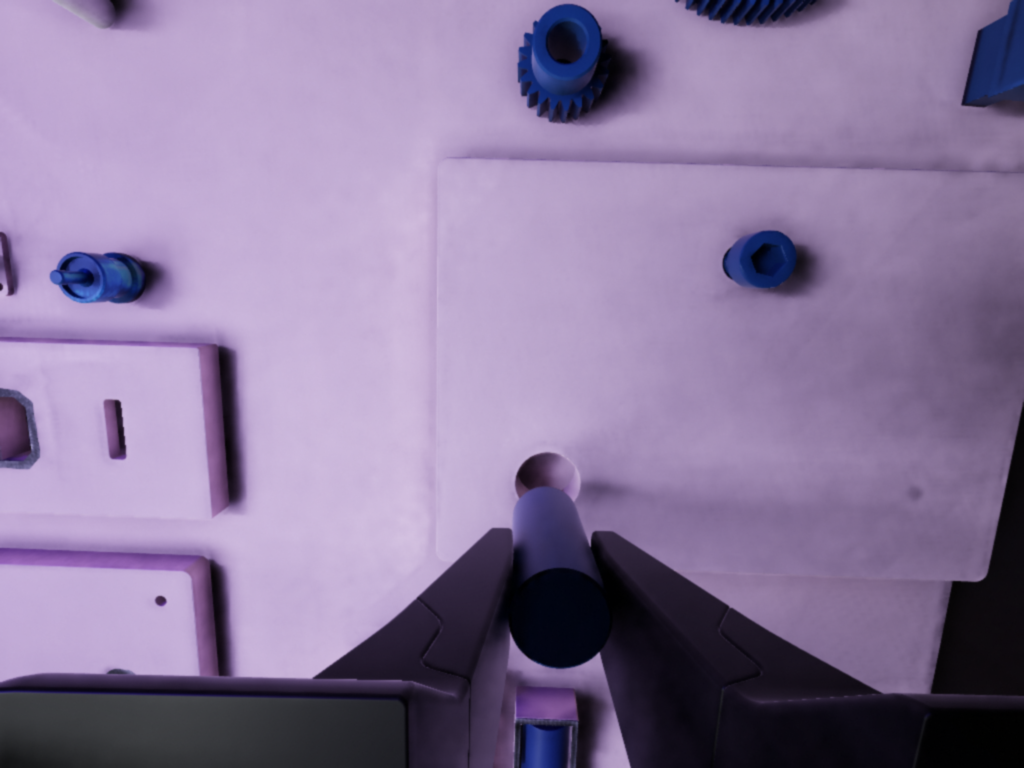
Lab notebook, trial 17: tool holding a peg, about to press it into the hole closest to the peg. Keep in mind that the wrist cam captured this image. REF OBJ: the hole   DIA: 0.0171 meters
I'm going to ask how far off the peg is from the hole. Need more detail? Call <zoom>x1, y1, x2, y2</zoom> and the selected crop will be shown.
<zoom>360, 400, 670, 710</zoom>
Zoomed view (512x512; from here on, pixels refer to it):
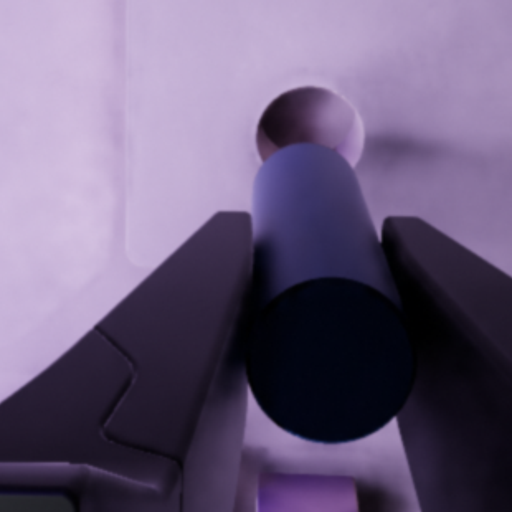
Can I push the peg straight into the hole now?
Not yet. Swing the peg's back end 7° away from the camera, pivoting on its leading end. Shift the peg 1.6 mm right and 3.2 mm toward the camera. Then push it straight in.
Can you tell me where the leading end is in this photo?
(305, 194)
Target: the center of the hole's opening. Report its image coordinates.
(310, 138)
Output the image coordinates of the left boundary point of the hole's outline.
(257, 143)
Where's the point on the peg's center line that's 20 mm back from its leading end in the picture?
(313, 244)
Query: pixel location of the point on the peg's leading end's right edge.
(359, 189)
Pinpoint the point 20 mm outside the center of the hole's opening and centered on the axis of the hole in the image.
(316, 190)
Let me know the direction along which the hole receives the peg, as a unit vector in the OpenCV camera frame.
[0.02, -0.18, 0.98]
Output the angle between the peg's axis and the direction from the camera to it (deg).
18°
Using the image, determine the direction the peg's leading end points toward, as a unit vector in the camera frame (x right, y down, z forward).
[0.01, -0.07, 1.00]
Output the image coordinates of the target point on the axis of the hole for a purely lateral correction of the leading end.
(314, 173)
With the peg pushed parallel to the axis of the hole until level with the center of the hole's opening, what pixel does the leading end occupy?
(302, 157)
